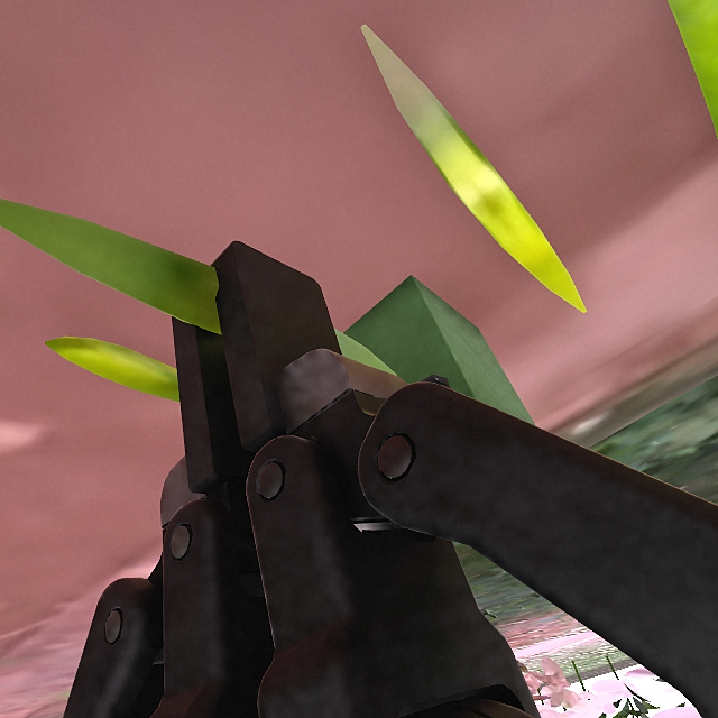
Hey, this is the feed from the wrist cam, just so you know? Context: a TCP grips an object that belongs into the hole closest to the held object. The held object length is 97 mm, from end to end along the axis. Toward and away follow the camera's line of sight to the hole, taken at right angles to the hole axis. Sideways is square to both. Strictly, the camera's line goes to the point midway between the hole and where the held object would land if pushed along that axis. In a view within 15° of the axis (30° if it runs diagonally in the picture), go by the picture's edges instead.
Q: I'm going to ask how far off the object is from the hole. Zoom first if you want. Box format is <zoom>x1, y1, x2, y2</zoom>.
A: <zoom>300, 300, 470, 470</zoom>
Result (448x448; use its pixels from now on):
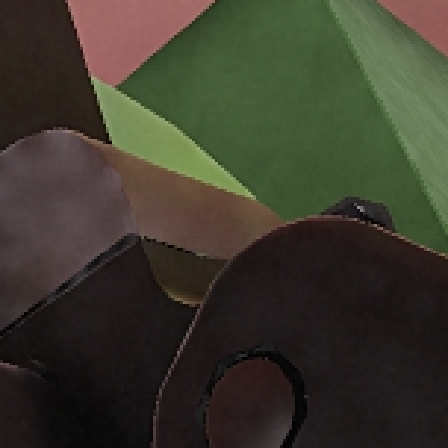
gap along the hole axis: 18 mm
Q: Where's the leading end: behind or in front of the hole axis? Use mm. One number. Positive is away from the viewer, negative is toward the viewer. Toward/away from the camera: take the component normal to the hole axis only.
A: -2
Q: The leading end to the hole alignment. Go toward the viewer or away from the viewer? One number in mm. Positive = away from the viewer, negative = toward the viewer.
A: 2
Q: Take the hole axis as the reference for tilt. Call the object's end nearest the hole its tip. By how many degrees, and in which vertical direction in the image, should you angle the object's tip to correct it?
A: 4° down
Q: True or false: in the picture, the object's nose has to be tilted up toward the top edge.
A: False
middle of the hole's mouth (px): [345, 254]
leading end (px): [253, 202]
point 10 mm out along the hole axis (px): [291, 224]
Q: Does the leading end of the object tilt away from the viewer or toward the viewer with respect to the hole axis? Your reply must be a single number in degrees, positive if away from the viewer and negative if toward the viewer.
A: 5
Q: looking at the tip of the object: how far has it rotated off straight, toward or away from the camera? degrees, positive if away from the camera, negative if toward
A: +5°
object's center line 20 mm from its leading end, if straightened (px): [118, 127]
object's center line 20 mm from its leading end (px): [122, 148]
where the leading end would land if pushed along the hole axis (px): [357, 259]
